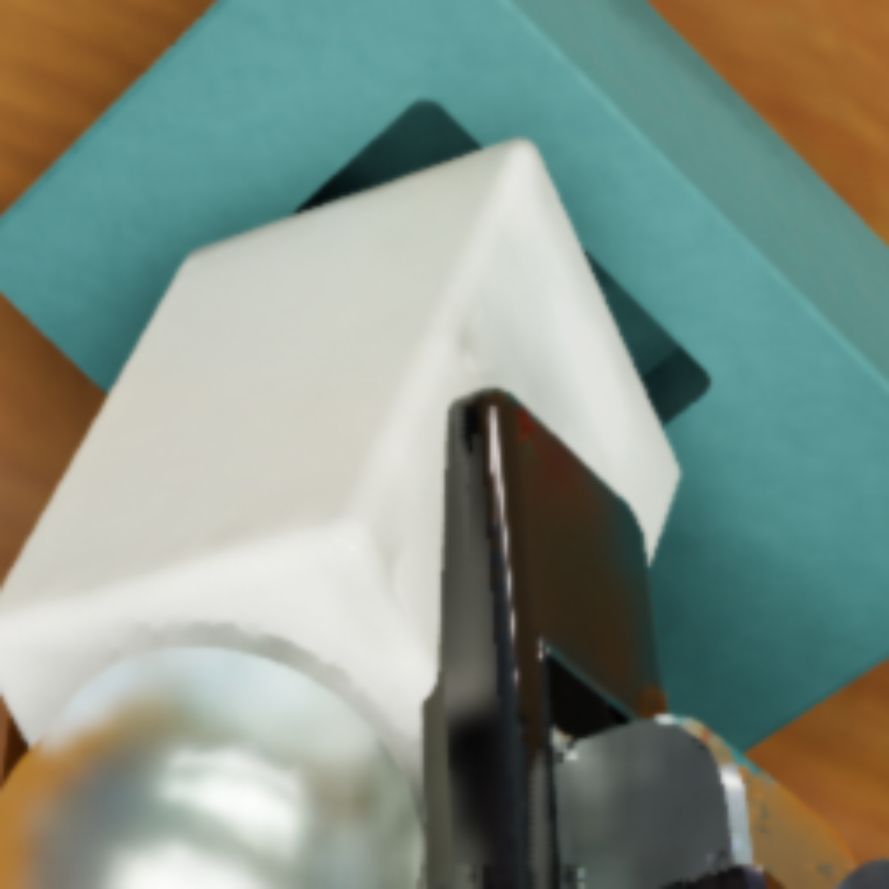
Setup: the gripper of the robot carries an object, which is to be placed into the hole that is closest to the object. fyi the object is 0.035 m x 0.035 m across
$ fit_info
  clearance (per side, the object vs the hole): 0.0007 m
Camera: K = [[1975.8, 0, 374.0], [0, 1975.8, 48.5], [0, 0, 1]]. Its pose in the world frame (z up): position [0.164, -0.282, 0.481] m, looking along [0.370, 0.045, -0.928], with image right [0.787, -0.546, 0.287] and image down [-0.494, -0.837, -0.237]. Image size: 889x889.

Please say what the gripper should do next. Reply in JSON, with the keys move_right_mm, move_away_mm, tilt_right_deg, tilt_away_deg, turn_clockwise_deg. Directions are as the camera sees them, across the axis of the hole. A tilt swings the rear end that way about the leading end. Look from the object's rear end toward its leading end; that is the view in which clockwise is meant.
{"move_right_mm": -0.2, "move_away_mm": 0.1, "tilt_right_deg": 1, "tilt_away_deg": 1, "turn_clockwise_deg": -21}
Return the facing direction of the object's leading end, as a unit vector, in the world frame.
[0.67, 0.18, -0.72]
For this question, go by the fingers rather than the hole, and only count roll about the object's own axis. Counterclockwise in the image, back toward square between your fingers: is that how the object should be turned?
Yes
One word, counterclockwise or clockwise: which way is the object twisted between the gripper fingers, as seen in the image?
clockwise
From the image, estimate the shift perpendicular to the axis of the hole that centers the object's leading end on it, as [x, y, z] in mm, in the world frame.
[-0.2, 0.1, -0.1]
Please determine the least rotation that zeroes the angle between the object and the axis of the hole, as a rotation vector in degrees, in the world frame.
[1, 0, 1]
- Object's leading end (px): [431, 361]
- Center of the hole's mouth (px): [430, 358]
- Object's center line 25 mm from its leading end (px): [366, 507]
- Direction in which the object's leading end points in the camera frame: [0.23, -0.31, 0.92]
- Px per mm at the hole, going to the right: 11.1
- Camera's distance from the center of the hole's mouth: 18.1 cm
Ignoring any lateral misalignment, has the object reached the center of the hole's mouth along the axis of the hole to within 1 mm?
Yes
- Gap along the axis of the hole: 0.0006 m
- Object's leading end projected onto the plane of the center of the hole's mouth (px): [432, 358]
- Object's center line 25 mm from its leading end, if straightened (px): [369, 511]
